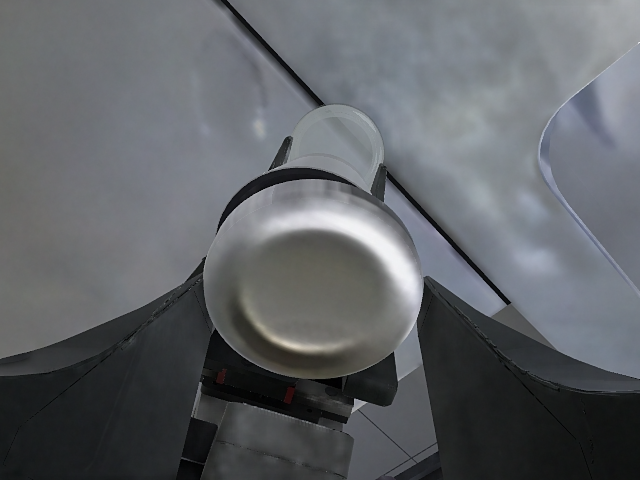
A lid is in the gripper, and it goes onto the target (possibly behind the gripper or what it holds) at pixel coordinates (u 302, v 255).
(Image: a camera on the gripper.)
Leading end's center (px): [313, 276]
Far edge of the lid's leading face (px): [290, 353]
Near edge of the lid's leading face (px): [343, 182]
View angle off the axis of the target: 25 degrees
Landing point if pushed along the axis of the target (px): [319, 255]
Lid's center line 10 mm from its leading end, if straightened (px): [310, 292]

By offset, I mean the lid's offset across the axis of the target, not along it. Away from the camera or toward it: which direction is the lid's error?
Toward the camera.

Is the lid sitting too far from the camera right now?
No

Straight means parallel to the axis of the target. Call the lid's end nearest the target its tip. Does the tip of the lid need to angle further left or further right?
Further right

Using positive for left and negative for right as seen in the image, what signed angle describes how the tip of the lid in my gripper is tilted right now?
6°

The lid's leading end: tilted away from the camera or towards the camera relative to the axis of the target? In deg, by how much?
Towards, 5 degrees

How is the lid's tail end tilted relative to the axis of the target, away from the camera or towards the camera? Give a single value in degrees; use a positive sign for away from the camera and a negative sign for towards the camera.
+5
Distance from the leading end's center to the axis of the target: 5.6 mm
